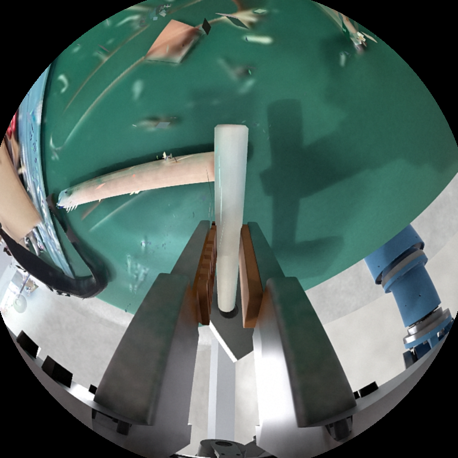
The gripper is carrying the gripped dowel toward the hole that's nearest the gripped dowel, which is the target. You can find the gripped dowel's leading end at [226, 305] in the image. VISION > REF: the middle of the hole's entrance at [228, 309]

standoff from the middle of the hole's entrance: 1.5 mm
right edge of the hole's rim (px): [237, 310]
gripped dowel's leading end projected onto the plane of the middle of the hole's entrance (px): [226, 306]
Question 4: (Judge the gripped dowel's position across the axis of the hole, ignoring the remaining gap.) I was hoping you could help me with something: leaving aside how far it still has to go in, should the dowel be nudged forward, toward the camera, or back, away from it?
forward
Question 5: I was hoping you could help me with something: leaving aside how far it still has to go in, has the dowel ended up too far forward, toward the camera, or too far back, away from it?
back
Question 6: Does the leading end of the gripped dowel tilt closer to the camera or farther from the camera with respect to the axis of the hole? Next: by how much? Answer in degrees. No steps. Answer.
9° closer
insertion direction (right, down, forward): [-0.02, 0.73, 0.68]
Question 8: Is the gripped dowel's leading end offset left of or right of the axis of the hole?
left
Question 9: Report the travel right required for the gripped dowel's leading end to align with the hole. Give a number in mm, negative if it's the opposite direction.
1.7
